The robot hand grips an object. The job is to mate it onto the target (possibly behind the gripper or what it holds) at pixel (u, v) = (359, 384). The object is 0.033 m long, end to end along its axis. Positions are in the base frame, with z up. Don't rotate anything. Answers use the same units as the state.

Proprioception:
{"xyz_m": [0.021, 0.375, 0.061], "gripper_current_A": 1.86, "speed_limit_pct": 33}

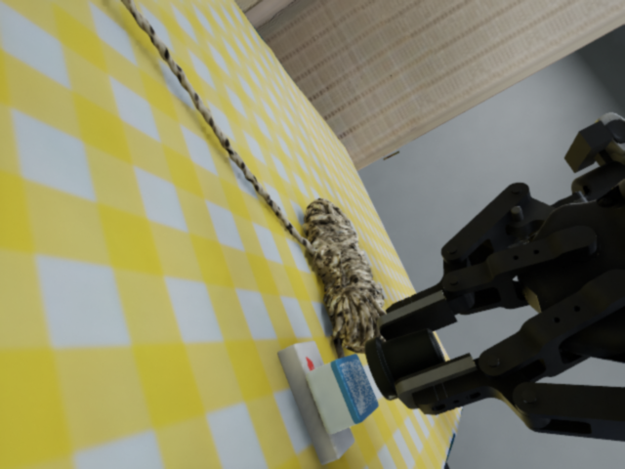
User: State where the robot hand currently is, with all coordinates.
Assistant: [0.021, 0.375, 0.061]
